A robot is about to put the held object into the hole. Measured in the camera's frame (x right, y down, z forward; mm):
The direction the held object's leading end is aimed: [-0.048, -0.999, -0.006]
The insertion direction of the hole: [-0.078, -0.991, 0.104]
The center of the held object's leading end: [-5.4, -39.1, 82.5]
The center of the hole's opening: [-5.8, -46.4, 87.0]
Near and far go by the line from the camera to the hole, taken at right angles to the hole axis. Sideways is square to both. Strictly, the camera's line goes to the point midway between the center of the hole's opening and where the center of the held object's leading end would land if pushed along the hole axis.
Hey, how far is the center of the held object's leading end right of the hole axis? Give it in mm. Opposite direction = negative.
-0.3
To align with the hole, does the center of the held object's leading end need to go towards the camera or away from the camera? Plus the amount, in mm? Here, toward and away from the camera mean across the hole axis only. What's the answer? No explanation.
3.7 mm away
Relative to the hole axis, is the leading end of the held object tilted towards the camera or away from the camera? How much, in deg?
6° towards
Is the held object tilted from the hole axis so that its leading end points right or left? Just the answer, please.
right
